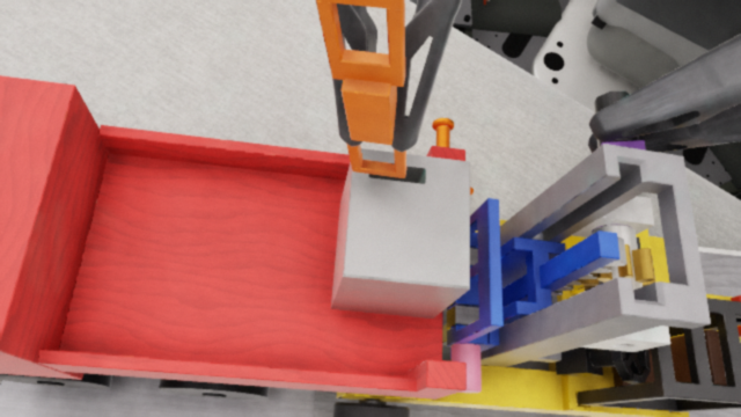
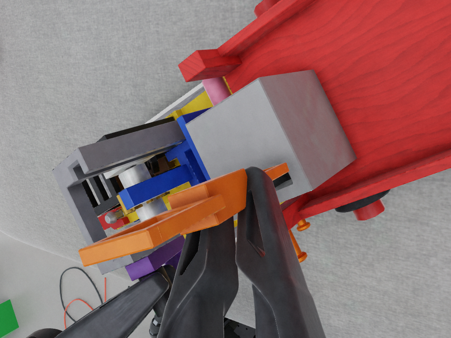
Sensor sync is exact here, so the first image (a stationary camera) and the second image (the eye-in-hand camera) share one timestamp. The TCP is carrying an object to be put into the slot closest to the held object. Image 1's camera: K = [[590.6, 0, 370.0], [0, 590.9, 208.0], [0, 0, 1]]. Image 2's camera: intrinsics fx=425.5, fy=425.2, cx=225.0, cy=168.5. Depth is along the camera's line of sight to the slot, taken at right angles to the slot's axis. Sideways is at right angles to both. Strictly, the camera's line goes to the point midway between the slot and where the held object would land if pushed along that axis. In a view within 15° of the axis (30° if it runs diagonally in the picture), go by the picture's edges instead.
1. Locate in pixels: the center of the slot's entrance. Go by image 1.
[397, 173]

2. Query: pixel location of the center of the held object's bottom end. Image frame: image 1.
[379, 170]

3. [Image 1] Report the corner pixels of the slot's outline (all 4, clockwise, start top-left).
[369, 161], [426, 168], [425, 184], [368, 177]

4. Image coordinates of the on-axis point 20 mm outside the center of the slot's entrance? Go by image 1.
[410, 142]

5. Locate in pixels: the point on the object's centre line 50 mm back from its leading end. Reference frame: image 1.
[367, 67]

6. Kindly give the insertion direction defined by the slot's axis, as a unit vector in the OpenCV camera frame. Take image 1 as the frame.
[-0.14, 0.36, 0.92]

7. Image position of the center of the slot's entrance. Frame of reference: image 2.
[269, 185]

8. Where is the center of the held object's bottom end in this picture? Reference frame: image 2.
[266, 173]

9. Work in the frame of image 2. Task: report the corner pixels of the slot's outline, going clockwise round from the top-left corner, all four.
[247, 186], [286, 169], [293, 183], [253, 200]

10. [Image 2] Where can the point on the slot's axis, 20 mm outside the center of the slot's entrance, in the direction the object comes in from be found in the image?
[238, 203]

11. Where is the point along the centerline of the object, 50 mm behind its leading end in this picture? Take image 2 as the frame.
[186, 213]

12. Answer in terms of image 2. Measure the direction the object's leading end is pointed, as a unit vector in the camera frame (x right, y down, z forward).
[0.41, -0.15, 0.90]

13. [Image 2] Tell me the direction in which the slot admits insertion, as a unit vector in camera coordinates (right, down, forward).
[0.56, -0.24, 0.79]

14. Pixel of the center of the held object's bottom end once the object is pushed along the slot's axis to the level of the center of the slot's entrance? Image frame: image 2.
[279, 166]

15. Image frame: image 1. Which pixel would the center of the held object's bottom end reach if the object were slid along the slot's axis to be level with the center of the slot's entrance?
[374, 183]

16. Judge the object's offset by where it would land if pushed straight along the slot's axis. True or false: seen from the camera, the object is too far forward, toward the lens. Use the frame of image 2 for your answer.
True

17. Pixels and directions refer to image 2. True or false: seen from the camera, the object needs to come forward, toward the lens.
False

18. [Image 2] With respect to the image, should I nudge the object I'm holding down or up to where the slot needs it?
down

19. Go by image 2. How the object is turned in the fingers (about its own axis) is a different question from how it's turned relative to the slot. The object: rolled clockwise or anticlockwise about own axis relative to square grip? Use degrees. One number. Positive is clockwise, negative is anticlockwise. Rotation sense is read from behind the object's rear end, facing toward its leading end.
0.9

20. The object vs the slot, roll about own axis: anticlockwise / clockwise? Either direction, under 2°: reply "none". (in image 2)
Clockwise

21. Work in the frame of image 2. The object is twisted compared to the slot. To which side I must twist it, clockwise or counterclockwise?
Counterclockwise

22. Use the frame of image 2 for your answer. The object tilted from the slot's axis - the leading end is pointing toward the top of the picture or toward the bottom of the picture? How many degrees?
Down, 0.2°

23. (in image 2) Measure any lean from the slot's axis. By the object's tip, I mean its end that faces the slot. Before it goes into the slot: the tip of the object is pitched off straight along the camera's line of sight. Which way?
Away from the lens

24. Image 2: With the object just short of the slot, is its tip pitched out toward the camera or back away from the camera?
Back away from the camera
